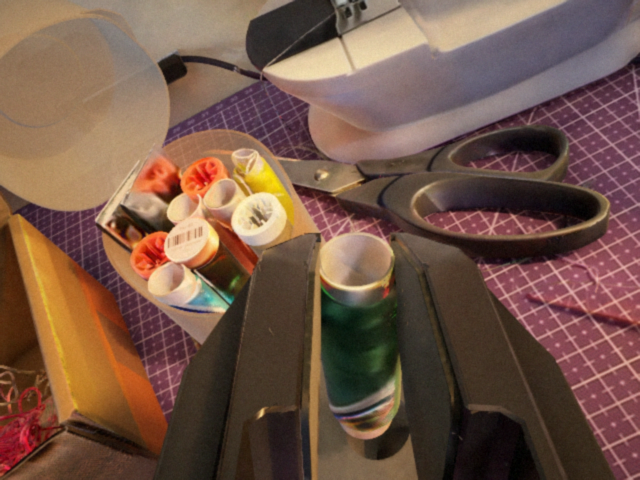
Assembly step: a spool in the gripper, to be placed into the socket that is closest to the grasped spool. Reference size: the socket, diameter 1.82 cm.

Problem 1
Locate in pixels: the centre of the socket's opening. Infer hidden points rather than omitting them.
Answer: (377,424)
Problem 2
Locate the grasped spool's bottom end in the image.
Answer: (365,413)
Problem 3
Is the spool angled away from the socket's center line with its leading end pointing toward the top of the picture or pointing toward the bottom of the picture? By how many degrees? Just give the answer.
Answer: 8° down
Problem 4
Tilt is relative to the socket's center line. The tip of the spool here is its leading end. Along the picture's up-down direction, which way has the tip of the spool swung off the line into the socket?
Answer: Downward
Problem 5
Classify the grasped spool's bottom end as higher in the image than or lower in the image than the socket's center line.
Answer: lower
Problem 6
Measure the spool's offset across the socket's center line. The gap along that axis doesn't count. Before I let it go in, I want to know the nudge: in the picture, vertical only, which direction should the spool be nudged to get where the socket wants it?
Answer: Up
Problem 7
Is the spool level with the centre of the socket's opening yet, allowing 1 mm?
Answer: no
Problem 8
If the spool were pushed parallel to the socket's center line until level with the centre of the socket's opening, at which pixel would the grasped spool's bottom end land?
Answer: (381,431)
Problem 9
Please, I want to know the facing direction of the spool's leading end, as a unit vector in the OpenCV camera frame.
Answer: [0.09, 0.69, 0.72]
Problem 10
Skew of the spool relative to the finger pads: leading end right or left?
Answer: right
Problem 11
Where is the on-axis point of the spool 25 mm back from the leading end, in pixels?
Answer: (361,357)
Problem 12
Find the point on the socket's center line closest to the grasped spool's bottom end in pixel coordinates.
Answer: (360,405)
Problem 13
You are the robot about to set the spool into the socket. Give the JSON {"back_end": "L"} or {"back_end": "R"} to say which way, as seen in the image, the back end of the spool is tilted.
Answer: {"back_end": "R"}
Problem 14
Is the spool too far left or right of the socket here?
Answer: right
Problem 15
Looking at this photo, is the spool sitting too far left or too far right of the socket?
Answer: It's sitting too far right.
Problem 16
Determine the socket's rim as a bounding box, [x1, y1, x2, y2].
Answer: [344, 391, 410, 460]
